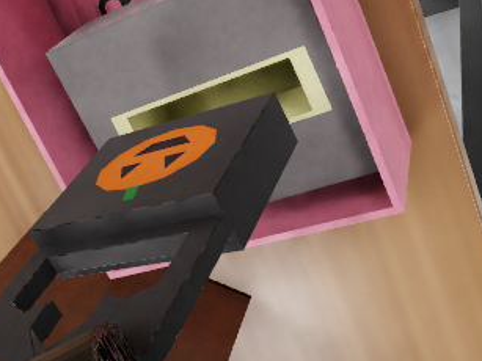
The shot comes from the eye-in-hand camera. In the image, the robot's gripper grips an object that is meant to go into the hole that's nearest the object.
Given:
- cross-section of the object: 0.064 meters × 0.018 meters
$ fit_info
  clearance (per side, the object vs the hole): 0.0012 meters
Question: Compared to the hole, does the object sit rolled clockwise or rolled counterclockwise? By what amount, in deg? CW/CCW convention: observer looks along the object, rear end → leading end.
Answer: 1 degree clockwise
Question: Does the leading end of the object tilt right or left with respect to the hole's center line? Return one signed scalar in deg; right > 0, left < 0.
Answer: 5
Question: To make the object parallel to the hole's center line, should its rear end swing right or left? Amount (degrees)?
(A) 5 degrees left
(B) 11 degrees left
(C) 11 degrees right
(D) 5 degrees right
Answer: D
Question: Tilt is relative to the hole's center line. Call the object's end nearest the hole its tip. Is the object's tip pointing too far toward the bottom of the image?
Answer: No
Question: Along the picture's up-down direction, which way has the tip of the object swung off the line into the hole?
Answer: Upward
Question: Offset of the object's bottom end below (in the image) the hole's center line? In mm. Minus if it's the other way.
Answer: -4.6
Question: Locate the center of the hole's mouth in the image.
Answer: (215, 114)
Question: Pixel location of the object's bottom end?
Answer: (198, 140)
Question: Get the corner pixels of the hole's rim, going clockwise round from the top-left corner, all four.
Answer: (126, 117), (289, 57), (312, 110), (151, 164)
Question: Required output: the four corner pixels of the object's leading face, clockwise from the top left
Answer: (108, 138), (274, 91), (298, 142), (133, 181)
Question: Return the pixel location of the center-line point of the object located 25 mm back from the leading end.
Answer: (167, 184)
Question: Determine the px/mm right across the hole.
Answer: 2.7
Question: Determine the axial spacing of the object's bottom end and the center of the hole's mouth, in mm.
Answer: 30.4
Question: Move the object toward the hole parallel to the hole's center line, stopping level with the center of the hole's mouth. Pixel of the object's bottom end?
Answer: (222, 103)
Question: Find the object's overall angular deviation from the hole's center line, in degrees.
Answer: 9
